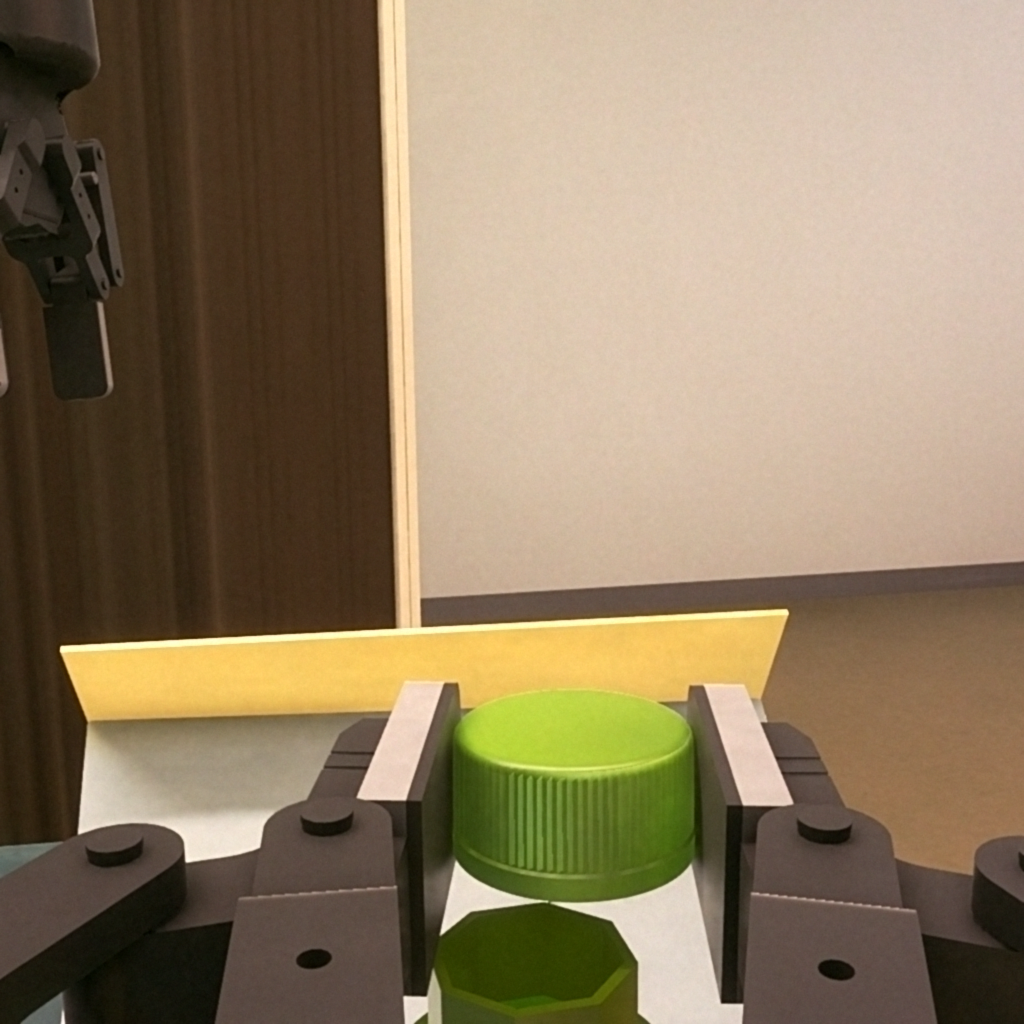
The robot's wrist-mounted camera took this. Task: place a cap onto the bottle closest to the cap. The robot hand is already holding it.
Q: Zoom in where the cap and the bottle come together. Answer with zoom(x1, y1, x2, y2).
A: zoom(350, 574, 800, 1024)
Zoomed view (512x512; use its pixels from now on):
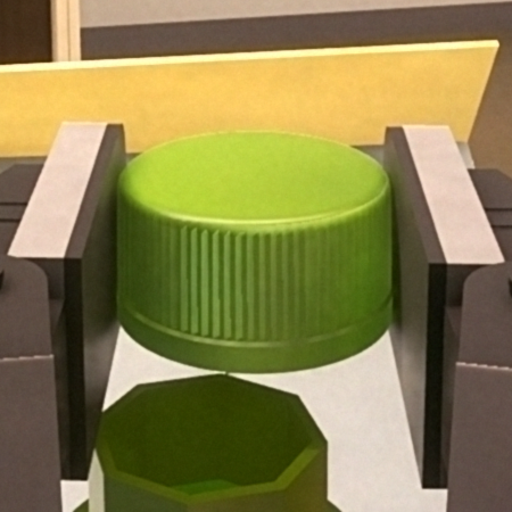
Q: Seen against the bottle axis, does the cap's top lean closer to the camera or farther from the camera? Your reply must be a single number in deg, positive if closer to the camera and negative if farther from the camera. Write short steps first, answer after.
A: If it were straight, the cap would be seen about 64° from end-on
It's seen about 65° from end-on
Its top leans 65 - 64 = 1° farther from the camera, so its lower end points closer to the camera
Answer: -1
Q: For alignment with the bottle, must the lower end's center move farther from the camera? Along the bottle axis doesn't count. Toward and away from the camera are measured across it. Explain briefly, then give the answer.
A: Lower end at [254, 308], bottle at [206, 432]
Gap along the axis ≈ 7.9 mm
Pushed straight on, it lands at [254, 374]
Its miss has a component of 58.8 px farther from the camera
Scale that way ≈ 4.84 px/mm
Offset = 58.8 / 4.84 = 12.1 mm
Answer: No
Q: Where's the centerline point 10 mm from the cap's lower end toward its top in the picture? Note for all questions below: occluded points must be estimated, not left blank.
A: [253, 222]
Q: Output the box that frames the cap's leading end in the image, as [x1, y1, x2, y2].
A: [117, 252, 392, 374]
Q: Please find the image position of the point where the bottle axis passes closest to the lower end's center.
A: [205, 361]
